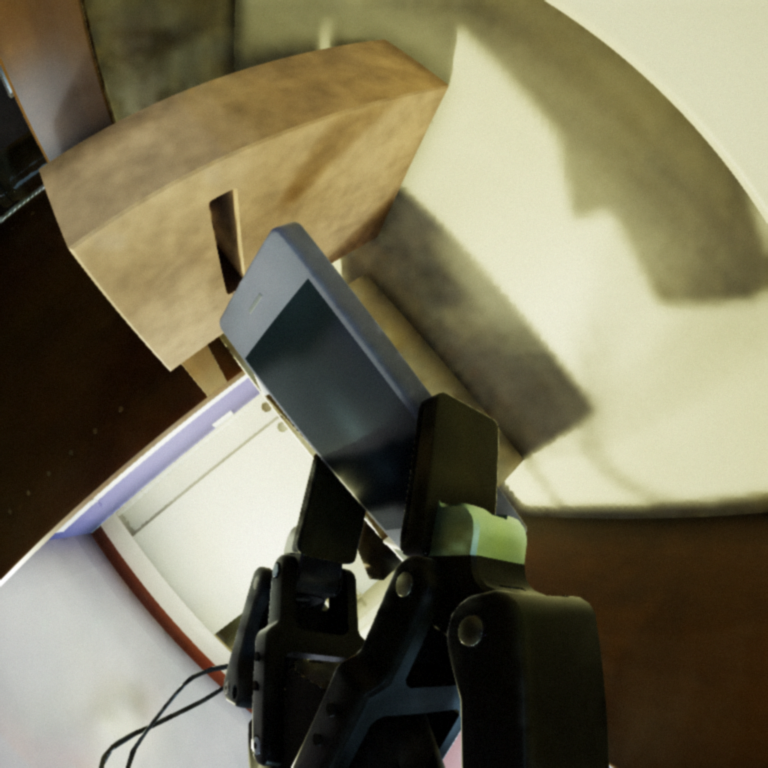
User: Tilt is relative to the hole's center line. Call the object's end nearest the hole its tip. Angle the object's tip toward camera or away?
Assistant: away

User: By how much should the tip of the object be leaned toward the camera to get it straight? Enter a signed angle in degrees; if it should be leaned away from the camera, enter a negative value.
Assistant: -9°

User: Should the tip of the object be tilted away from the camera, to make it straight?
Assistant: Yes

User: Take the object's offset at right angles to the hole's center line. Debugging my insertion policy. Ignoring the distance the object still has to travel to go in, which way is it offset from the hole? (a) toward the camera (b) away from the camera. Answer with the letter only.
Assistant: a

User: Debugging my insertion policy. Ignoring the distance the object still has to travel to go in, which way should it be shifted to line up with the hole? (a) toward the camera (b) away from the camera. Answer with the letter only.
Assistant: b
